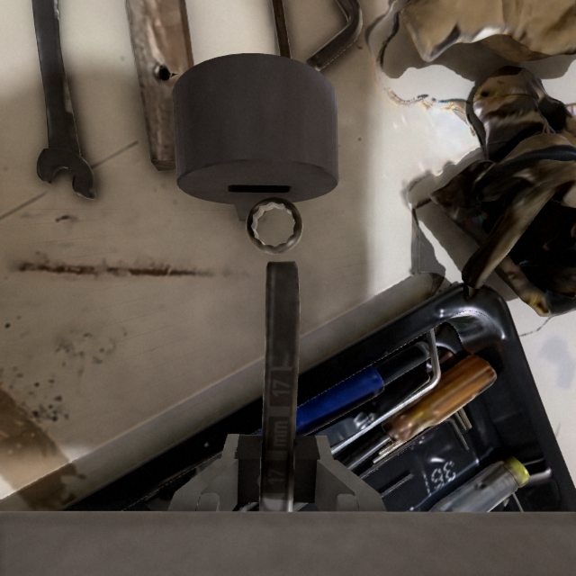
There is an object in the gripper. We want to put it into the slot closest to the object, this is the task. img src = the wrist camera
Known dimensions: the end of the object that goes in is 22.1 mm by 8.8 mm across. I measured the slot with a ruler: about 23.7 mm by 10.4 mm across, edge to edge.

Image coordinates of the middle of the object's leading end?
(275, 198)
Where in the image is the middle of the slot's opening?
(259, 189)
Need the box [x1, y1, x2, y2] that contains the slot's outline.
[227, 184, 293, 192]
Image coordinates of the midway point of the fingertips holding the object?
(276, 447)
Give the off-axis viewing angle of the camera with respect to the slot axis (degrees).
75.3
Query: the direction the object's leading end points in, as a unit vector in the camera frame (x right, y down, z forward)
[0.03, -1.00, -0.05]
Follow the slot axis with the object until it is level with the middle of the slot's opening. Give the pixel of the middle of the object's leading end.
(275, 191)
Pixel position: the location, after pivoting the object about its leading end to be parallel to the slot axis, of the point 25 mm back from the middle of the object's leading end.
(277, 261)
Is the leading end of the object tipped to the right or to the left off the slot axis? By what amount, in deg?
3.6 degrees right
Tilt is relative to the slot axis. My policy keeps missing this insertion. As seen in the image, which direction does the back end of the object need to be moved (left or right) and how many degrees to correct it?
Right, 3.6 degrees
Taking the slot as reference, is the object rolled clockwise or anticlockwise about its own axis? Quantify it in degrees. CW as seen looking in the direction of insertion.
16.4 degrees anticlockwise
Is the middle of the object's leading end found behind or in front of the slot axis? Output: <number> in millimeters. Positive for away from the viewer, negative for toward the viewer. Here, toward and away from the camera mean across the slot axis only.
4
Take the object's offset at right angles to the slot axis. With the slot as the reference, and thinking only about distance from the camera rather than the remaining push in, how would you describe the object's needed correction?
Closer to the camera
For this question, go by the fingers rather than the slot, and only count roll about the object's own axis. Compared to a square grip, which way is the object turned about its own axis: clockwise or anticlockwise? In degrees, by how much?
8.3 degrees anticlockwise
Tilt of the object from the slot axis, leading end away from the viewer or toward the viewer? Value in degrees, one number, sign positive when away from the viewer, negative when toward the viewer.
1.1
